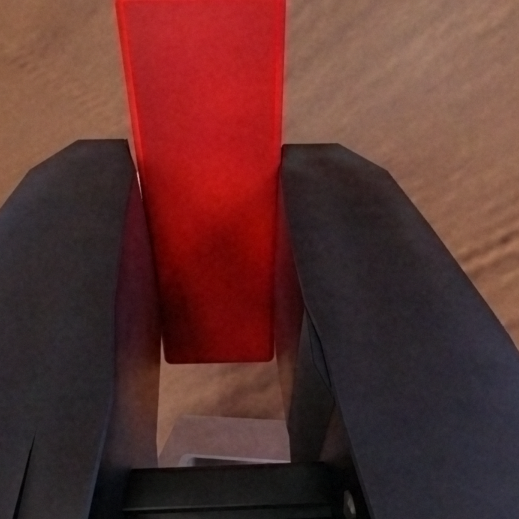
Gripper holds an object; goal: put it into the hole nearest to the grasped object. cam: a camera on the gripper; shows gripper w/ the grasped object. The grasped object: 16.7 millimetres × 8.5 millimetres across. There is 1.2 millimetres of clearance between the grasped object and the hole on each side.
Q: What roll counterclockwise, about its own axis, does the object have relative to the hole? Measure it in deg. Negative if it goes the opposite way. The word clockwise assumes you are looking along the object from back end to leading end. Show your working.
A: Across its leading end, its midline runs from [167, 348] to [272, 345]
Matched to the hole, that would run from [168, 341] to [272, 352]
So it's rolled about 11° counterclockwise
So: +11
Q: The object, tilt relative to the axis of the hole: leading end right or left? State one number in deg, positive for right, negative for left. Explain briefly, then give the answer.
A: Leading end at [220, 346]
30 mm back along its center line: [211, 165]
If it were straight, that would be at [205, 150]
The difference has a component of 4.5 px right
At about 7.76 px/mm, that's 4.5 / 7.76 = 0.6 mm
Its back end leans asin(0.6 / 30) = 1° that way, so its leading end points left
So: -1
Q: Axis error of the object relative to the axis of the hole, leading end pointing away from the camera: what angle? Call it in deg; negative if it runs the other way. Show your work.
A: If it were straight, the object would be seen about 63° from end-on
It's seen about 48° from end-on
Its back end leans 63 - 48 = 15° toward the camera, so its leading end points away from the camera
So: +15
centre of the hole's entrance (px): [232, 480]
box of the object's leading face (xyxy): [164, 328, 274, 366]
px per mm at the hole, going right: 5.6
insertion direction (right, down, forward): [0.04, 0.92, 0.39]
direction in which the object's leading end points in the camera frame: [0.00, 0.79, 0.61]
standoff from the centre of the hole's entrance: 26.7 mm
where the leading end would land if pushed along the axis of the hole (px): [229, 479]
